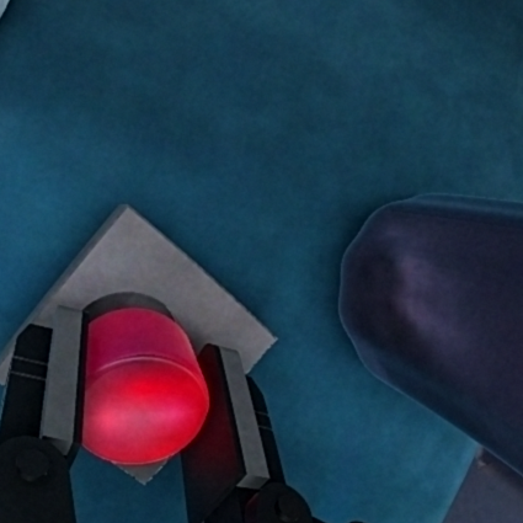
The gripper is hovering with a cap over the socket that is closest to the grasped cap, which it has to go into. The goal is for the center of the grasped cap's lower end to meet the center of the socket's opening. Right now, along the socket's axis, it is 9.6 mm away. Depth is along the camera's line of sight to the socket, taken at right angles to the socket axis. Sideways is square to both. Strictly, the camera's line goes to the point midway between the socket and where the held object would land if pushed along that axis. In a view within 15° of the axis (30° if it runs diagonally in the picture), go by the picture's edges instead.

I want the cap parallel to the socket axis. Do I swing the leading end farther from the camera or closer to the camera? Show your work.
If it were straight, the cap would be seen about 19° from end-on
It's seen about 33° from end-on
Its back end leans 33 - 19 = 14° farther from the camera, so its leading end points closer to the camera
Answer: Farther
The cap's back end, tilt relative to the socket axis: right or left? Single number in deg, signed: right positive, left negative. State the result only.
-7
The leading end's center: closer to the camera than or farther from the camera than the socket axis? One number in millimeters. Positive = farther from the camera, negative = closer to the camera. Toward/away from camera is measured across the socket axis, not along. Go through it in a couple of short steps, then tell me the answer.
Leading end at (130, 365), socket at (125, 354)
Gap along the axis ≈ 9.6 mm
Pushed straight in, it lands at (125, 354)
Its miss has a component of 0.4 px closer to the camera
Scale that way ≈ 3.77 px/mm
Offset = 0.4 / 3.77 = 0.1 mm
Answer: -0.1
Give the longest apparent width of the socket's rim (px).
126 px
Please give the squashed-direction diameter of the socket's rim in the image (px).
119 px
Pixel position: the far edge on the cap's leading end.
(152, 410)
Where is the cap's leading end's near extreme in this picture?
(105, 314)
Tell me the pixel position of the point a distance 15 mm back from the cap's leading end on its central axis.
(138, 403)
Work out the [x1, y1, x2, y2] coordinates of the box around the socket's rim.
[62, 291, 187, 412]
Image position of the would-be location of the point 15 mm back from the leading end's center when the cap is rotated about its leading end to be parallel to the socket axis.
(139, 386)
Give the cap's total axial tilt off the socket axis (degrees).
16°
